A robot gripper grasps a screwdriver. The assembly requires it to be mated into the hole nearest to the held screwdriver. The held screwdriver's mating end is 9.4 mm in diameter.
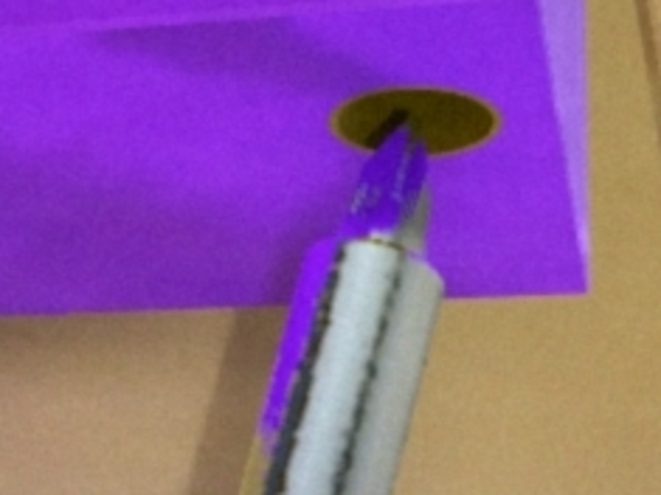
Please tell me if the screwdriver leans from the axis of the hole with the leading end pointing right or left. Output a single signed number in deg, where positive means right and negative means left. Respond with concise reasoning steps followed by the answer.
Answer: Leading end at [415, 120]
20 mm back along its center line: [344, 390]
If it were straight, that would be at [411, 405]
The difference has a component of 66.6 px left
At about 15.64 px/mm, that's 66.6 / 15.64 = 4.3 mm
Its back end leans asin(4.3 / 20) = 12° that way, so its leading end points right
=> 12
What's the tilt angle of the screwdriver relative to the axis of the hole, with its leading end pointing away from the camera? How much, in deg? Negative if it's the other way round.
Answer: 4
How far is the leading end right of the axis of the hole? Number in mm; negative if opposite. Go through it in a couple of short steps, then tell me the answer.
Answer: Leading end at [415, 120], hole at [414, 123]
Gap along the axis ≈ 1.4 mm
Pushed straight in, it lands at [415, 102]
Its miss has a component of 0.3 px right
Scale that way ≈ 14.7 px/mm
Offset = 0.3 / 14.7 = 0.0 mm
=> 0.0
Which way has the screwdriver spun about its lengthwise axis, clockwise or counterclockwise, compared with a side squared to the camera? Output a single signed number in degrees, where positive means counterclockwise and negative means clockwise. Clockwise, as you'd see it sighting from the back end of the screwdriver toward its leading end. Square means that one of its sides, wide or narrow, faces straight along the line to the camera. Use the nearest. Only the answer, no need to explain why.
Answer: 15
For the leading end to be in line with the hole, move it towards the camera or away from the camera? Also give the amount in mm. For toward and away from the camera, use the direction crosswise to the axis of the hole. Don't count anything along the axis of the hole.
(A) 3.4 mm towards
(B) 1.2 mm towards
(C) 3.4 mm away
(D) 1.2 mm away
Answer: C
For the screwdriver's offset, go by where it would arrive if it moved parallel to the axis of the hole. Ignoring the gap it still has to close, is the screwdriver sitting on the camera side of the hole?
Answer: Yes
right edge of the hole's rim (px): [493, 123]
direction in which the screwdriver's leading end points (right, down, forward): [0.26, -0.91, 0.33]
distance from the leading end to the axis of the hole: 3.4 mm
